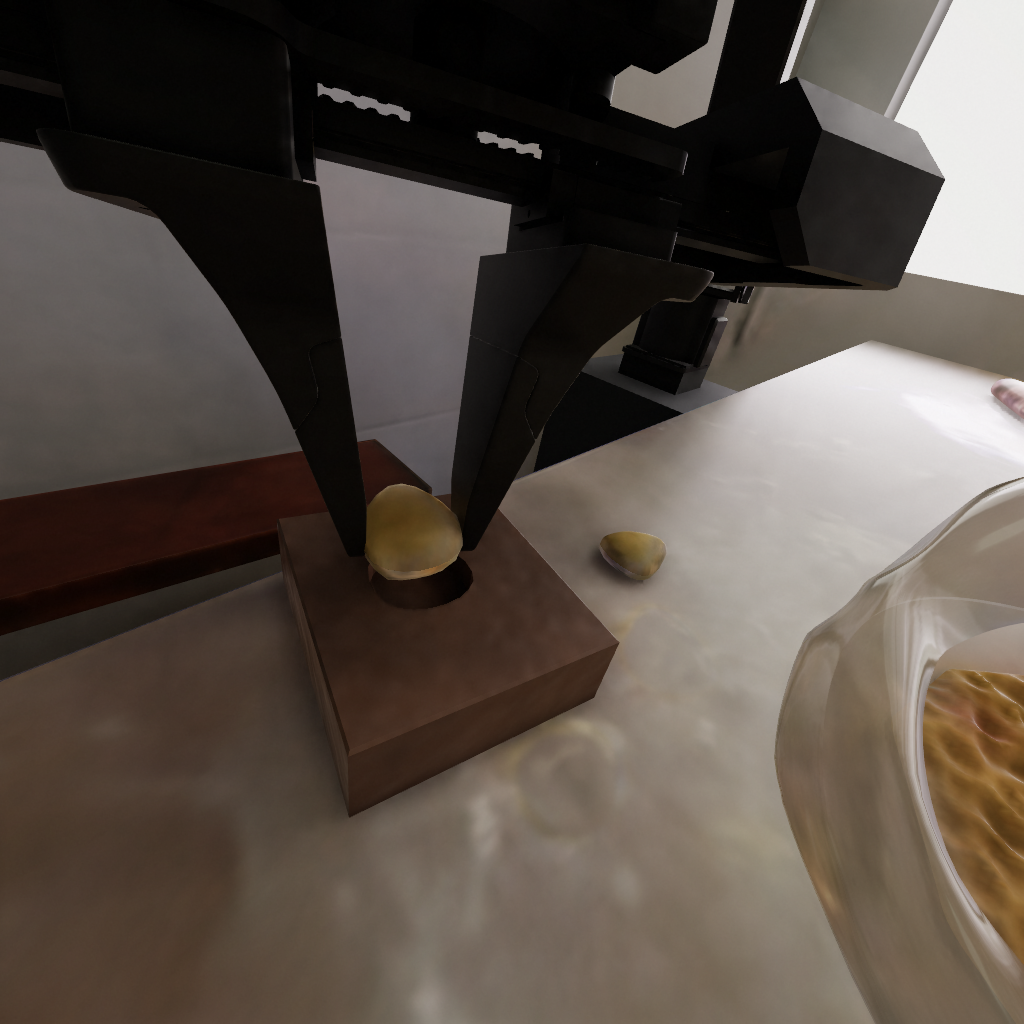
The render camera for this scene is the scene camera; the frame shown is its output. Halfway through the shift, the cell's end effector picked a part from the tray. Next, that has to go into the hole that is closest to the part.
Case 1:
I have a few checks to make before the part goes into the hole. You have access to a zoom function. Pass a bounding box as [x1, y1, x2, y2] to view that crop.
[260, 450, 510, 700]
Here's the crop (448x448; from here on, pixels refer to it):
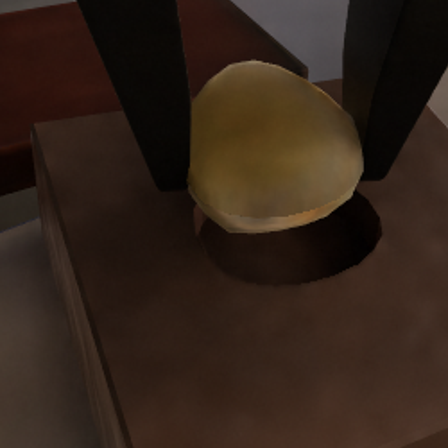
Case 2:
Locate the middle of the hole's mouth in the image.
(282,211)
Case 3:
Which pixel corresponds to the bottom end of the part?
(261,168)
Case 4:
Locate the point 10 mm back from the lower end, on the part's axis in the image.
(266,117)
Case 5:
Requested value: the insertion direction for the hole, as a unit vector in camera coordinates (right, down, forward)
[-0.18, 0.82, 0.54]
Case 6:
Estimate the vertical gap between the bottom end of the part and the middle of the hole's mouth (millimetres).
6.6 mm
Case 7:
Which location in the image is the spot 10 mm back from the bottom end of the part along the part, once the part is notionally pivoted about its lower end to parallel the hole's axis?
(265,112)
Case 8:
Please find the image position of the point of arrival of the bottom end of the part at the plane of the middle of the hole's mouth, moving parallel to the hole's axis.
(258,203)
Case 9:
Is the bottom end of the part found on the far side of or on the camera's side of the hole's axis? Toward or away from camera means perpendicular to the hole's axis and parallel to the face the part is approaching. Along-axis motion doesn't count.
far side
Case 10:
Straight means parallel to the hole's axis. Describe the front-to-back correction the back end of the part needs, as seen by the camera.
Leaning away from the camera
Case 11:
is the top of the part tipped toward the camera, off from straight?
yes
